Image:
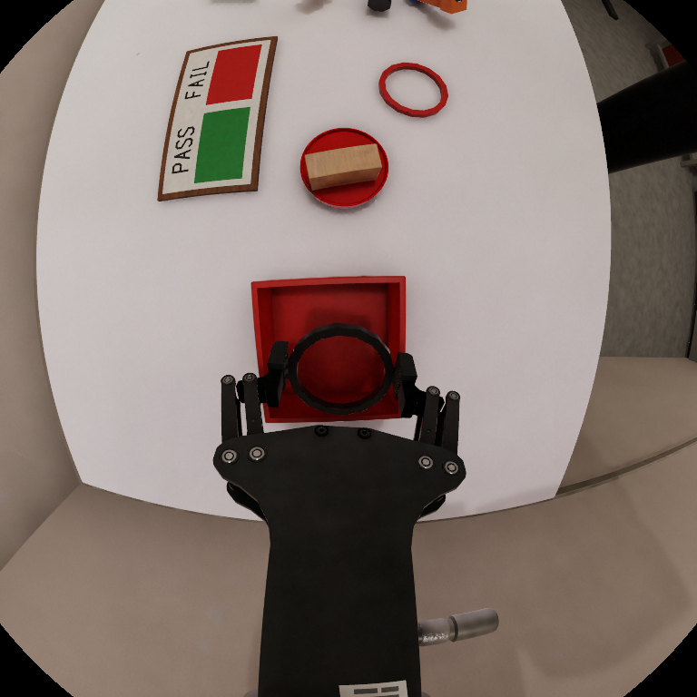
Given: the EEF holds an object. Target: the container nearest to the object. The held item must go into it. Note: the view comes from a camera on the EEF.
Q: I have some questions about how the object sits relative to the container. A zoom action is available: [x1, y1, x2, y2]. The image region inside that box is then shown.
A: [220, 190, 540, 510]
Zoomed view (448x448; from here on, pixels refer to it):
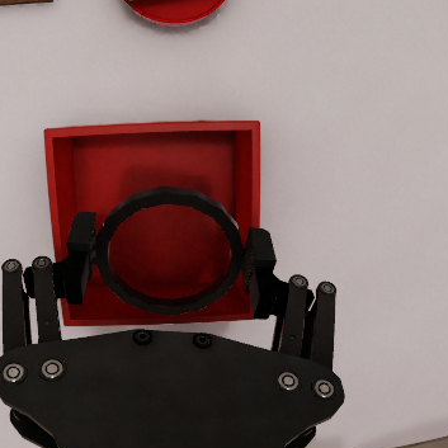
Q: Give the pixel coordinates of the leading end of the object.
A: (169, 251)
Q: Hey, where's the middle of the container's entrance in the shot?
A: (155, 230)
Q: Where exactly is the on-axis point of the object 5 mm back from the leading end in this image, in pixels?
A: (169, 259)
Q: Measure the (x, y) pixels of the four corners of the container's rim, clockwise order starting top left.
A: (51, 136), (252, 129), (250, 314), (69, 320)
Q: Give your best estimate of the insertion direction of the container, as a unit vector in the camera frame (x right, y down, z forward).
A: [-0.04, -0.24, 0.97]
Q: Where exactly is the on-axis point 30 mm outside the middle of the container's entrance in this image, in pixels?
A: (154, 252)
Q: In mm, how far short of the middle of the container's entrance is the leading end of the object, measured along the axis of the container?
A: 19.7 mm
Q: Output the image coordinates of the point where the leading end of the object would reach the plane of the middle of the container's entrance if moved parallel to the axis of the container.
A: (168, 237)
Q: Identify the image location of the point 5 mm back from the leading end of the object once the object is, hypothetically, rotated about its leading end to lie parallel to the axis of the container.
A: (169, 256)
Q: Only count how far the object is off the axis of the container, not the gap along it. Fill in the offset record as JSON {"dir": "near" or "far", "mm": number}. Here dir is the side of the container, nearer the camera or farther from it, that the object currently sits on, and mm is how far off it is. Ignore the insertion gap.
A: {"dir": "far", "mm": 3.3}
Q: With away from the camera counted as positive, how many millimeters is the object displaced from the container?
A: 3.3 mm
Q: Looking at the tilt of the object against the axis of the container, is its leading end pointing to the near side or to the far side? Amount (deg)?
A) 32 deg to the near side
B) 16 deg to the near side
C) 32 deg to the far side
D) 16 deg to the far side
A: B
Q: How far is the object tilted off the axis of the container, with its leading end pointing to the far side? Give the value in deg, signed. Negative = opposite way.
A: -16
